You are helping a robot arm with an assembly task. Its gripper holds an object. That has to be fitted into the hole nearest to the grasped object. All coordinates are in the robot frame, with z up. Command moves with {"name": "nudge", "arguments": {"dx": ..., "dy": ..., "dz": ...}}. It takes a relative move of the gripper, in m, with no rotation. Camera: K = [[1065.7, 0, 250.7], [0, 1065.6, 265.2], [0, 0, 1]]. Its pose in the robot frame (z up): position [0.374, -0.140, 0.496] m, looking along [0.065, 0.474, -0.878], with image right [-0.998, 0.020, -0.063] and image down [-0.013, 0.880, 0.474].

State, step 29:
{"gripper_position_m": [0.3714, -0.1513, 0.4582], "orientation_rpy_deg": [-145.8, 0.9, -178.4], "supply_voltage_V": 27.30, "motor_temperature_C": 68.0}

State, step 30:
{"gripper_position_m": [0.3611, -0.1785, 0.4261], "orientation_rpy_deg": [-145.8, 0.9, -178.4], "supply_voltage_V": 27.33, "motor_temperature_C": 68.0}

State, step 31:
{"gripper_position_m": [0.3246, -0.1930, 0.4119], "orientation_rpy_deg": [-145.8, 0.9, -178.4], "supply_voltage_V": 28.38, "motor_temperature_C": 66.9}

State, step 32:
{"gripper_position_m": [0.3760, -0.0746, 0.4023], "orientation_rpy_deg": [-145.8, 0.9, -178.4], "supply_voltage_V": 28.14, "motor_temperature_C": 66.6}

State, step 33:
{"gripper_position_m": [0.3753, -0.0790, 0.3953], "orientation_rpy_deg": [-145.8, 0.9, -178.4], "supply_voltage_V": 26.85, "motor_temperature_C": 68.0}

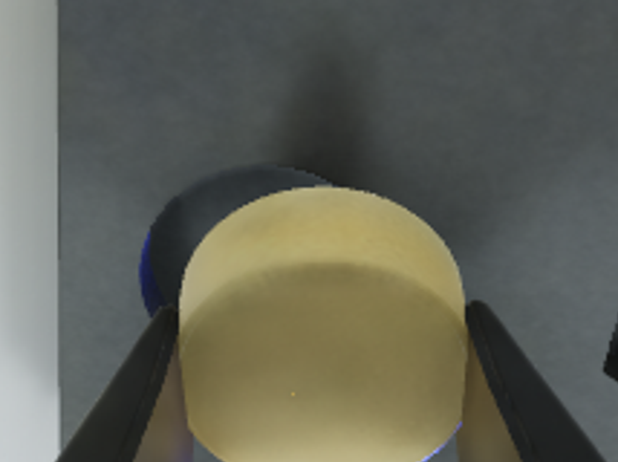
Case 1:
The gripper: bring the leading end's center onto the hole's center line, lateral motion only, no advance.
{"name": "nudge", "arguments": {"dx": 0.0072, "dy": 0.0064, "dz": 0.0000}}
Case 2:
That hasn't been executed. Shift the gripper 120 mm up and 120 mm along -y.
{"name": "nudge", "arguments": {"dx": 0.0000, "dy": -0.1200, "dz": 0.1200}}
